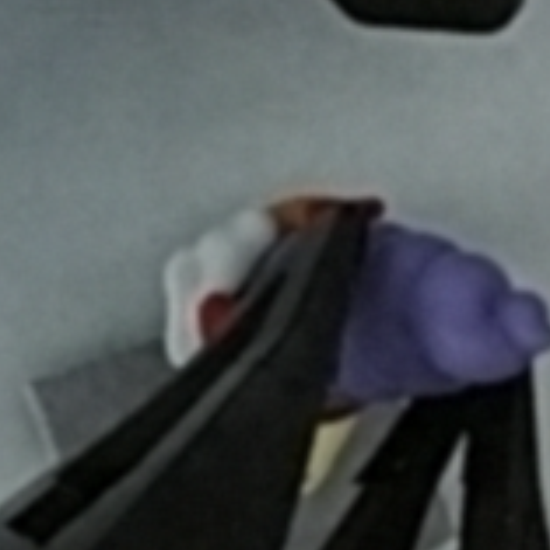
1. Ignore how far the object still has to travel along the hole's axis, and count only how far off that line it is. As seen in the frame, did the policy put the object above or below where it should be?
Above
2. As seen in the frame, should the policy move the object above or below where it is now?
Below
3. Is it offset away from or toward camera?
Toward
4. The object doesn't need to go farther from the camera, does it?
Yes, it does.
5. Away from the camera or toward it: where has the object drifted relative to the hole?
Toward it
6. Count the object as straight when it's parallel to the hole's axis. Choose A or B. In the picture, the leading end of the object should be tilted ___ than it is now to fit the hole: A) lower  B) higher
A
